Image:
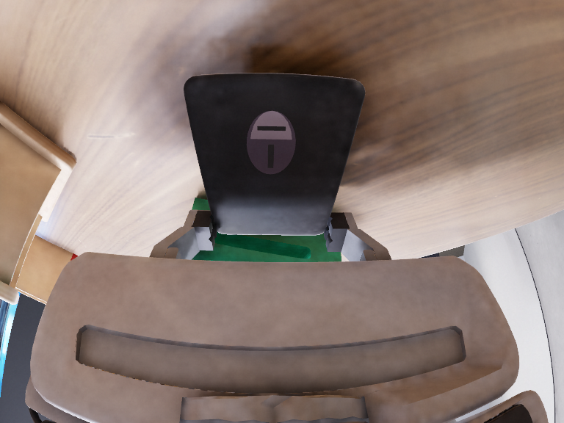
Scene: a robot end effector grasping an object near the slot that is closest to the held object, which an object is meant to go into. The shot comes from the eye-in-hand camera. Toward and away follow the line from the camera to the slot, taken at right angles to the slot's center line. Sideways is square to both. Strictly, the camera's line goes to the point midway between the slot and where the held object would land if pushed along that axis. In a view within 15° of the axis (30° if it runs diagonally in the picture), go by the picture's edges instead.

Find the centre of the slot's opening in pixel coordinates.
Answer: (262, 245)

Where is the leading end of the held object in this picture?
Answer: (270, 233)

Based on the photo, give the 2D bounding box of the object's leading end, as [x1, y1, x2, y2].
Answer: [220, 229, 321, 236]

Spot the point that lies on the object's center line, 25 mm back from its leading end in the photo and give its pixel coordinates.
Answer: (271, 208)

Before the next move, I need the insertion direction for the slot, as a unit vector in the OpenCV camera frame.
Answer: [-0.30, 0.52, 0.80]

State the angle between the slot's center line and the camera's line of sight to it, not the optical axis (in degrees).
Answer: 29

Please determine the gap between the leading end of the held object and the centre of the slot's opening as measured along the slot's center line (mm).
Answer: 21.6

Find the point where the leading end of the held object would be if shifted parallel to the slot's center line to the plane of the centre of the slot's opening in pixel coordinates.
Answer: (262, 247)

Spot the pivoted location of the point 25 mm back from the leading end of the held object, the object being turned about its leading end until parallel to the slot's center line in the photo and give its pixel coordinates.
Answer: (283, 212)

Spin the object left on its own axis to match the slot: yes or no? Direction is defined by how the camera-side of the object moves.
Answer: Yes

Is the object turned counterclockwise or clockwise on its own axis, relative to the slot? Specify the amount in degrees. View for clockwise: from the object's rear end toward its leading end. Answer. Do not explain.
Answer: 3° counterclockwise

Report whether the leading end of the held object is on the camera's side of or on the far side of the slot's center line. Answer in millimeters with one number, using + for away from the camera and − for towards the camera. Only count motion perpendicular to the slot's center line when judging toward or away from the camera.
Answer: -1.4

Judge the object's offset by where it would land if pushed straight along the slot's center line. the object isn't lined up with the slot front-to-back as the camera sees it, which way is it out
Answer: forward, toward the camera

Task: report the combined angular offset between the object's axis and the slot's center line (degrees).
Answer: 15
